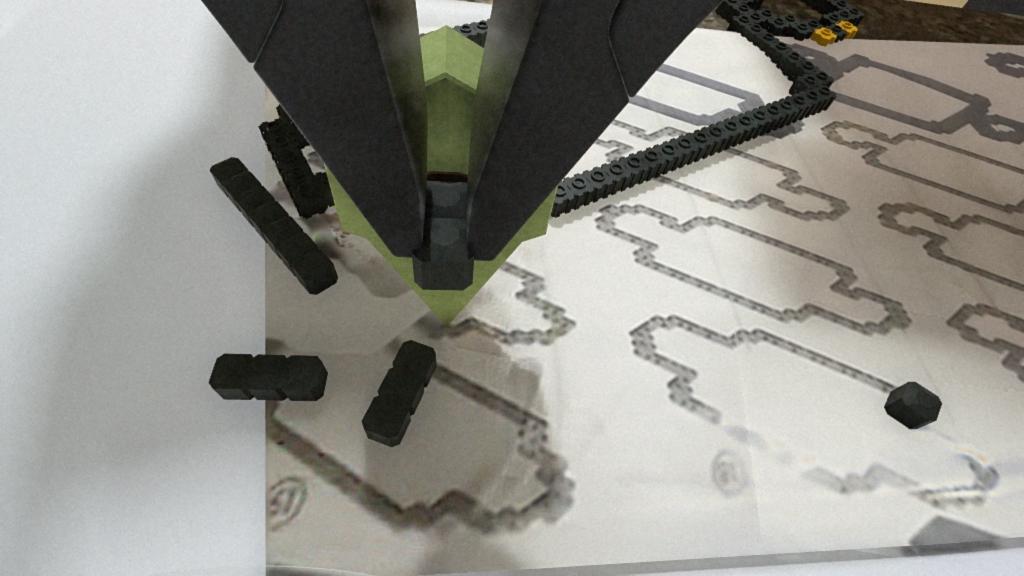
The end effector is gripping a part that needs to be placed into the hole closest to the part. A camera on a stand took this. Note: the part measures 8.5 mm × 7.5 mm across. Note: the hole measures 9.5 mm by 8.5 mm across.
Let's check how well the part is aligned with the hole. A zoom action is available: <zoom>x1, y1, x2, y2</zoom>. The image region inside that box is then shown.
<zoom>320, 30, 630, 340</zoom>
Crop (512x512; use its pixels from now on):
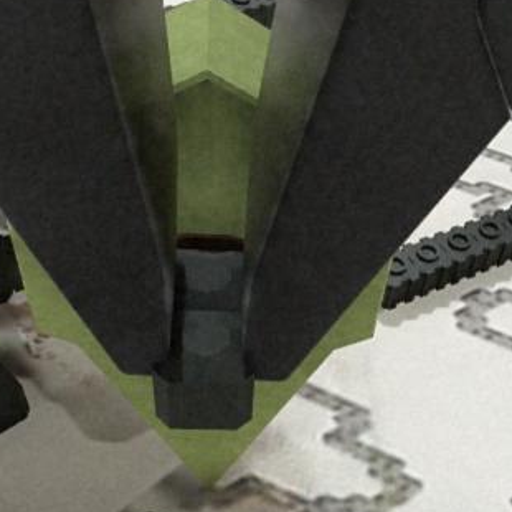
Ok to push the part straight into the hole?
Not yet. Swing the part's tail end 2° away from the camera, pivoting on its leading end. Shift the part 7.4 mm away from the camera. Then push it straight in.
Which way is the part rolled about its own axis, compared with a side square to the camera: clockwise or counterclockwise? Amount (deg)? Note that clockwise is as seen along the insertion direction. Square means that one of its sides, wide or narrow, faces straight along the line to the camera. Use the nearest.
counterclockwise, 2°
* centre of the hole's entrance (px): (207, 267)
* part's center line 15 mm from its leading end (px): (203, 397)
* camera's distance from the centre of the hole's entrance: 9.3 cm
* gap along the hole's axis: 8.0 mm
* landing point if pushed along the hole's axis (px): (210, 214)
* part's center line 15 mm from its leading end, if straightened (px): (206, 401)
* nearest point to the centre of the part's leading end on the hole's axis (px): (206, 323)
